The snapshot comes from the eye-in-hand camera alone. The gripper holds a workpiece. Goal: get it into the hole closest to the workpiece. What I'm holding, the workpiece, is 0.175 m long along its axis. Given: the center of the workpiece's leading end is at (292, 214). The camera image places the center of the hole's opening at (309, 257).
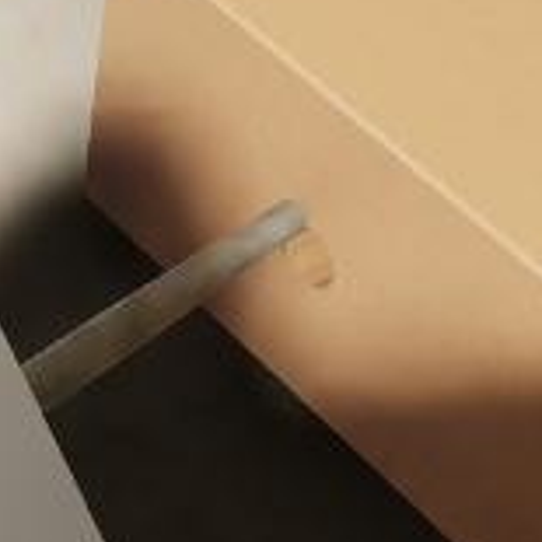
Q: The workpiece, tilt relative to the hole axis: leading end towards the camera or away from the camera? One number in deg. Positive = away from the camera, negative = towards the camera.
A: 5

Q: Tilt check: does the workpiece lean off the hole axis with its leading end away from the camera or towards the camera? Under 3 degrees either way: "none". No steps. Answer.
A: away

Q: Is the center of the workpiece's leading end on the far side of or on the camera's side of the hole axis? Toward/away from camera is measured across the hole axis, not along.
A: camera's side

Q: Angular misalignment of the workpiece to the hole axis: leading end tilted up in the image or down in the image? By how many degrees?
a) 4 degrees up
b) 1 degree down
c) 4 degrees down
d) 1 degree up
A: a

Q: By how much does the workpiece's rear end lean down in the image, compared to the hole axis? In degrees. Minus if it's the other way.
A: 4
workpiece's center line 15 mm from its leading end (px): (165, 300)
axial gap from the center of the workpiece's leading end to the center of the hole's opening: 1.0 mm
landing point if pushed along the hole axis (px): (302, 209)
